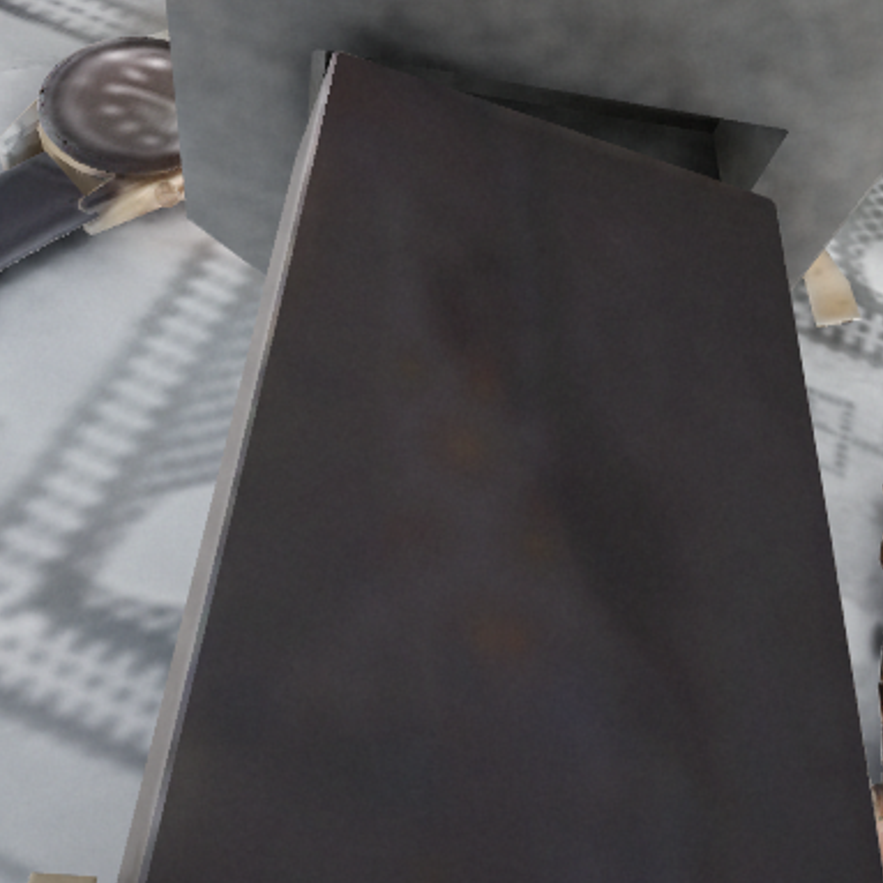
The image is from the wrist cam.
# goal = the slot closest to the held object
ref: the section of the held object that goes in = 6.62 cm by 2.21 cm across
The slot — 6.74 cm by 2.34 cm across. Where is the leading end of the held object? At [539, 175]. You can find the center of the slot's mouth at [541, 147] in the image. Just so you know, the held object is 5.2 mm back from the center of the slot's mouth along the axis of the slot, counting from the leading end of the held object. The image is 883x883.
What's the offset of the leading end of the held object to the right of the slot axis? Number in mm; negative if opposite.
-0.3

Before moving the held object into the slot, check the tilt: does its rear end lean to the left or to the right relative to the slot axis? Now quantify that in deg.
left, 2.4°

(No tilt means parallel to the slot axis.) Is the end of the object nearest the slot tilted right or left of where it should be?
right

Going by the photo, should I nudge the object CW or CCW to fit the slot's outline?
Nudge it 11.0° CCW.

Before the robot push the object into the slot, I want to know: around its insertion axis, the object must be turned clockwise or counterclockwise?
Counterclockwise

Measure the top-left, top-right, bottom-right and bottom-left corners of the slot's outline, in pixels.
[311, 48], [789, 129], [727, 227], [305, 164]

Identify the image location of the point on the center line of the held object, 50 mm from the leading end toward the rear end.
[520, 514]

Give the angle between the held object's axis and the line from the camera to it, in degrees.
49.3°

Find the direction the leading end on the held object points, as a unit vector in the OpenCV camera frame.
[0.05, -0.80, 0.60]

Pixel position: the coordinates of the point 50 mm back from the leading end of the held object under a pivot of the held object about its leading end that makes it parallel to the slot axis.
[539, 513]

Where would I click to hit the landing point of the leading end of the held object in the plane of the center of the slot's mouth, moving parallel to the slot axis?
[539, 148]
